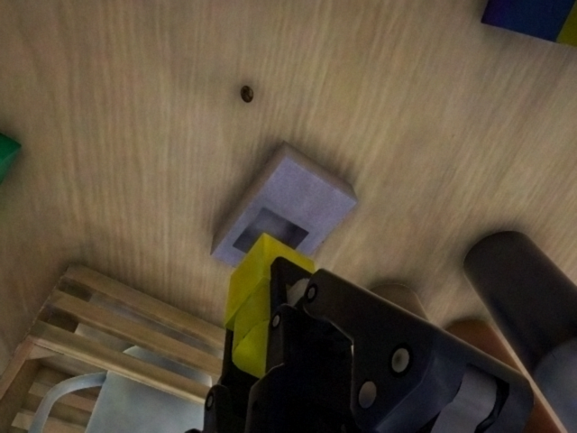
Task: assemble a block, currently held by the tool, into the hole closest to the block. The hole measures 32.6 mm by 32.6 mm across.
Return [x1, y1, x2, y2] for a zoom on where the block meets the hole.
[170, 140, 330, 300]
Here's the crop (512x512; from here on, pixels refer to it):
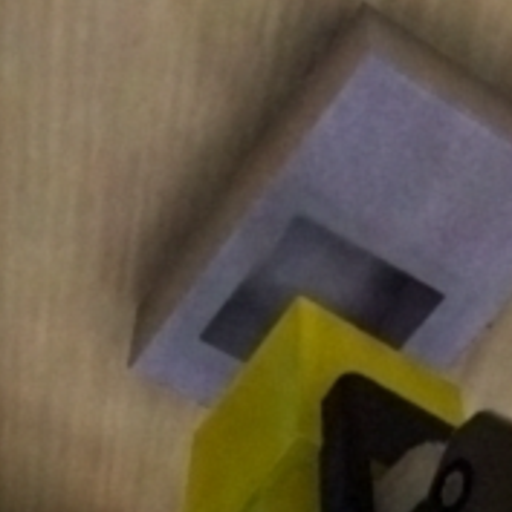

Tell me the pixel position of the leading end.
[326, 413]

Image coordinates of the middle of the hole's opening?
[321, 317]

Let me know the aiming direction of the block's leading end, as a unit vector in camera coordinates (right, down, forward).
[-0.06, -0.43, 0.90]

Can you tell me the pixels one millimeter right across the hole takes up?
5.5

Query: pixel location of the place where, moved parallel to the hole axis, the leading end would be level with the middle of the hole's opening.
[321, 301]

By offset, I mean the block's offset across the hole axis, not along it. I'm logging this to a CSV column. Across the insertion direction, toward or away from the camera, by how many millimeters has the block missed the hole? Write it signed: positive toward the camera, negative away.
3

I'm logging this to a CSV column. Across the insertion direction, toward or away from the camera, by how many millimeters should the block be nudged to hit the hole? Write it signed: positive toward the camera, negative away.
-3

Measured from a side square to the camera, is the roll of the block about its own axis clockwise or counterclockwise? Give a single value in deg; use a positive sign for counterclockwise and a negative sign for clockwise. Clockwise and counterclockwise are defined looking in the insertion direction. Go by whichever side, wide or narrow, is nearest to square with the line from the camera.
-35.8

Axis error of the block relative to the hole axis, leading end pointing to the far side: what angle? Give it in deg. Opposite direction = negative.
7.0

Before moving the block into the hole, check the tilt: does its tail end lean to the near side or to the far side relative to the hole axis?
Near side
